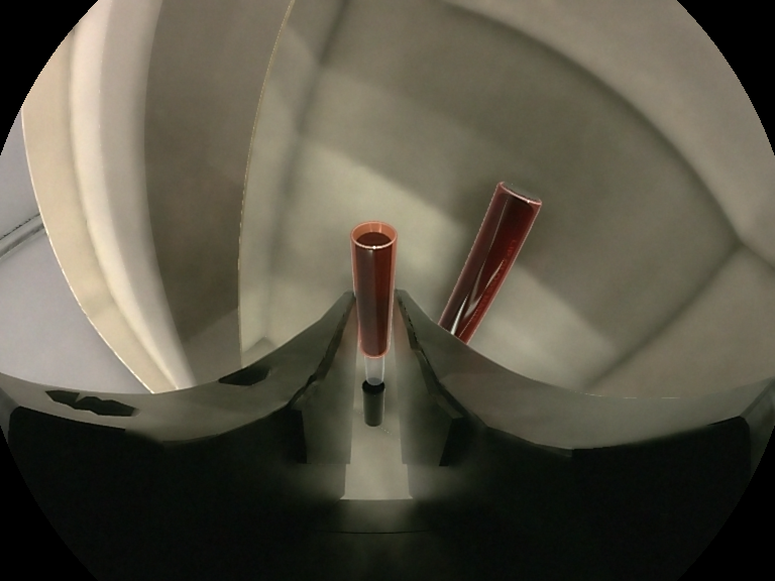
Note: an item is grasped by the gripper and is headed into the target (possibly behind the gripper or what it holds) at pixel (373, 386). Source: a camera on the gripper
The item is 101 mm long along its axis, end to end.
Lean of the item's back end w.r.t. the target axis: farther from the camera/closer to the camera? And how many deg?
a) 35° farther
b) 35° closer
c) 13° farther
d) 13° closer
d

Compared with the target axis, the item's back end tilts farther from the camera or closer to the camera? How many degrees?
closer, 13°

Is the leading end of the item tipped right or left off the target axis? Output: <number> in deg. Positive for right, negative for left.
1

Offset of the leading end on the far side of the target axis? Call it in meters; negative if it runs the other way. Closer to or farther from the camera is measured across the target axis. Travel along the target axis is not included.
0.0038

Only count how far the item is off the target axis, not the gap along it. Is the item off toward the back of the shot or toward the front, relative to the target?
Toward the back
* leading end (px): (374,377)
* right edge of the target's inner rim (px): (383,386)
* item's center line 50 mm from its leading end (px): (374,328)
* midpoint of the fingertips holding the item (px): (374,286)
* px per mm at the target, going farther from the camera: 1.3
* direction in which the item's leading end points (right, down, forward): [-0.03, 0.69, 0.73]
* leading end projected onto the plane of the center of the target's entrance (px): (374,381)
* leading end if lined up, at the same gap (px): (373,382)
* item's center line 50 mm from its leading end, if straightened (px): (375,310)
